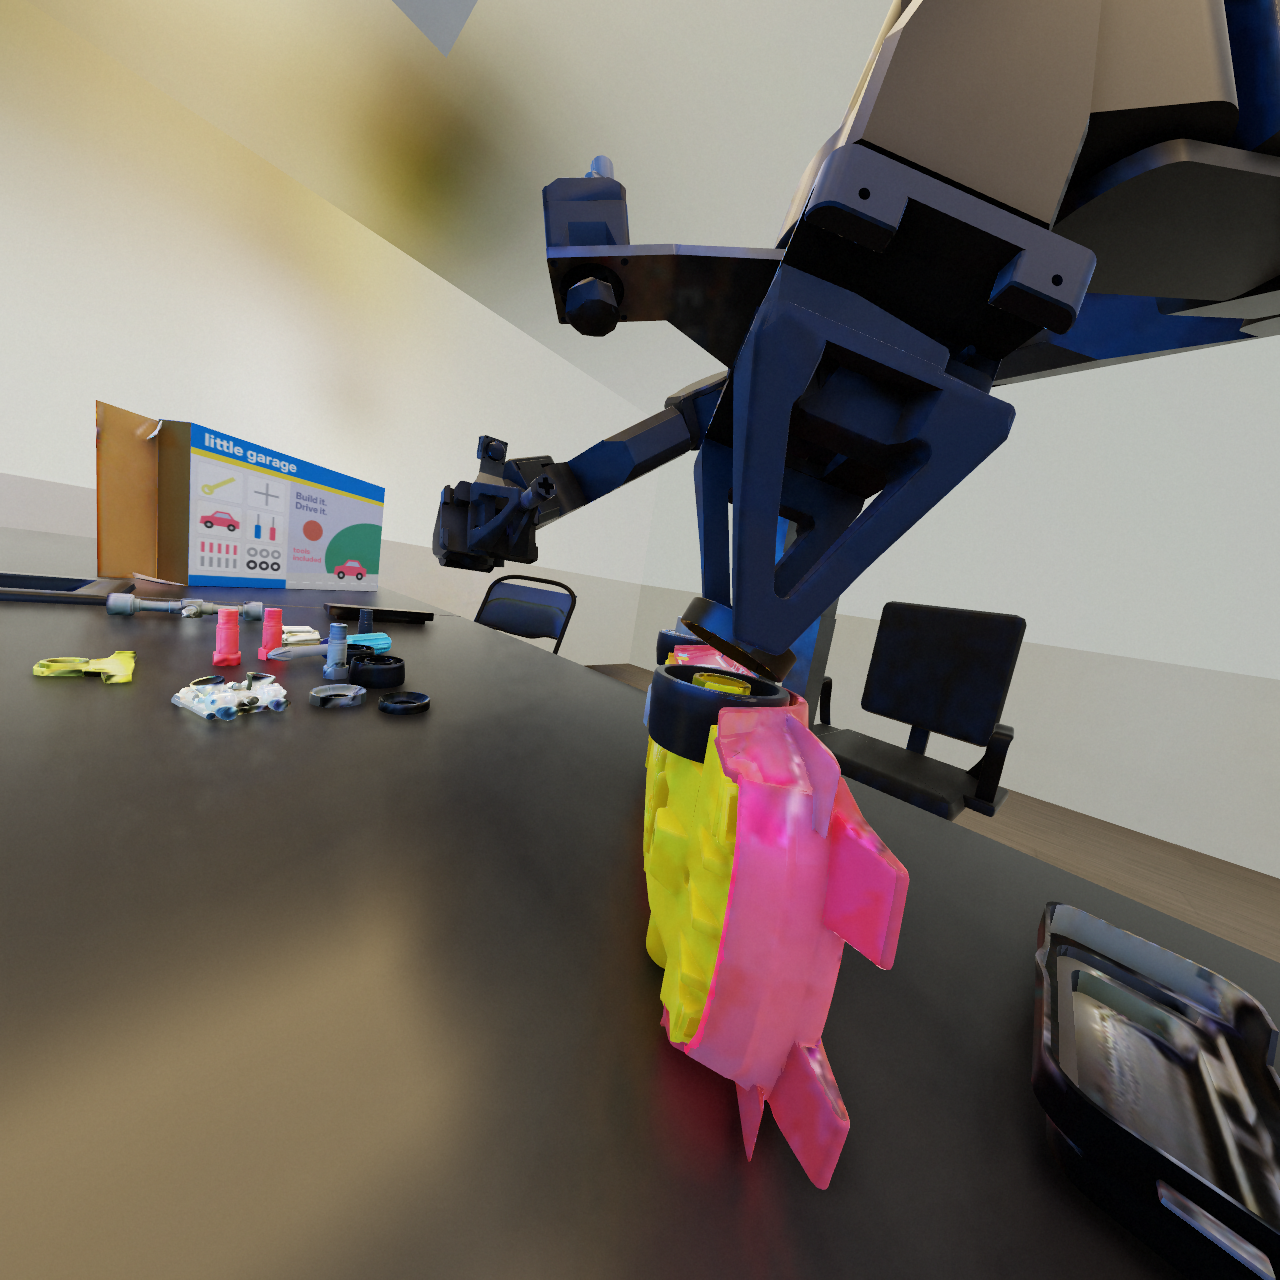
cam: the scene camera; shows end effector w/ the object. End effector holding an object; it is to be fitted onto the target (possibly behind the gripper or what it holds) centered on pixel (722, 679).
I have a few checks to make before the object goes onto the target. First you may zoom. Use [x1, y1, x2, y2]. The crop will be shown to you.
[610, 560, 820, 770]
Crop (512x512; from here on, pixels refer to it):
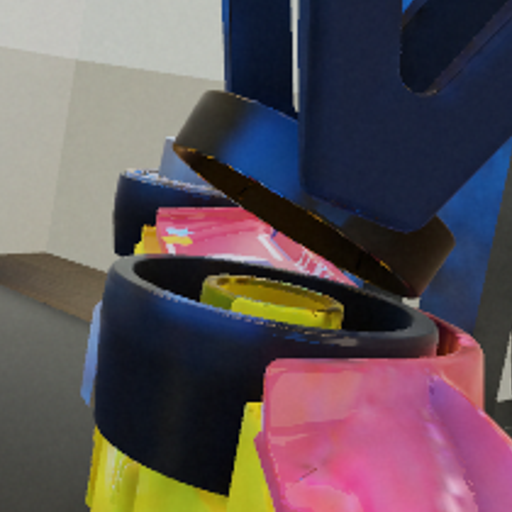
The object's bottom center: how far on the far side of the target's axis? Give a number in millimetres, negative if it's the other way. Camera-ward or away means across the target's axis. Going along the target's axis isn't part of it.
-6.1
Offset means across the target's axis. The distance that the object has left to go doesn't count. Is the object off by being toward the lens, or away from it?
Toward the lens, 6.1 mm.
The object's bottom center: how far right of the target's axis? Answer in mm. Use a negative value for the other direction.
+0.4
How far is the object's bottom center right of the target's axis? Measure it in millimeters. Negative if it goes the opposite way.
+0.4
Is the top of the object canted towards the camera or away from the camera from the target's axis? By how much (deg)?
13.7° away
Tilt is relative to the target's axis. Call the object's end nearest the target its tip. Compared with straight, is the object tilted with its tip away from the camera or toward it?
It's tilted with its tip toward the camera.
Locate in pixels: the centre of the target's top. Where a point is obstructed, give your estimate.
[273, 292]
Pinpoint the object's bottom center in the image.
[289, 222]
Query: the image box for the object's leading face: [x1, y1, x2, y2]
[170, 144, 418, 300]
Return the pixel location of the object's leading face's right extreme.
[416, 300]
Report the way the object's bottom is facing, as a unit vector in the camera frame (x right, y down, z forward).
[-0.55, 0.84, -0.02]
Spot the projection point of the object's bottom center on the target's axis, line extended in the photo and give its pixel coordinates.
[287, 216]
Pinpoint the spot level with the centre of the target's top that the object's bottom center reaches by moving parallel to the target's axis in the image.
[274, 300]
